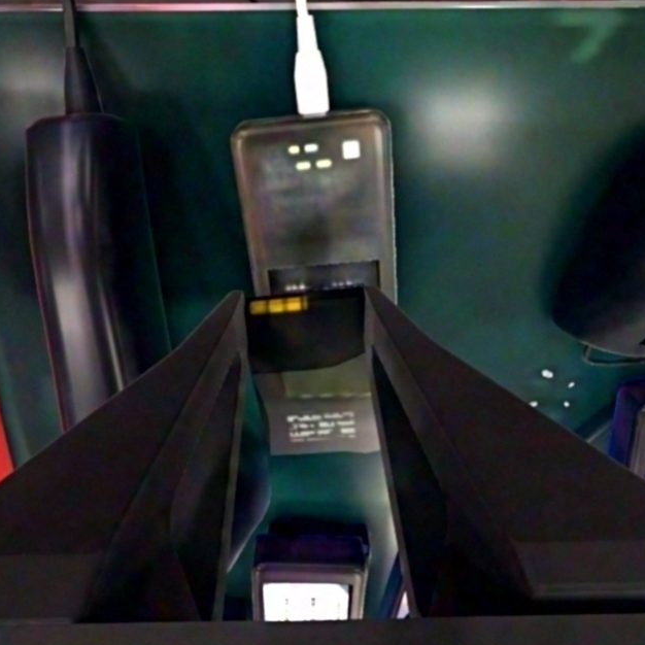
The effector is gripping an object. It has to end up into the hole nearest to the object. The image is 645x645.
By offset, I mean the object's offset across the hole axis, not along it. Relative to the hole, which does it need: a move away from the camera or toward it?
away
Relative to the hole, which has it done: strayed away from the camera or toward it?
toward
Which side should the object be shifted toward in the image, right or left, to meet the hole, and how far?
Right, 6 mm
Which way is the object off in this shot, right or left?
It's off to the left.
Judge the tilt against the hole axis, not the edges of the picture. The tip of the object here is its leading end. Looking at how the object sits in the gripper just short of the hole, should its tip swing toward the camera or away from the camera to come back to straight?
Its tip should swing 6° away from the camera.
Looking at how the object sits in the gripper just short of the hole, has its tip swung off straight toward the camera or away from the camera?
Its tip has swung 6° toward the camera.
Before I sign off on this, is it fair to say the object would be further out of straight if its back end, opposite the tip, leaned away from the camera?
Yes
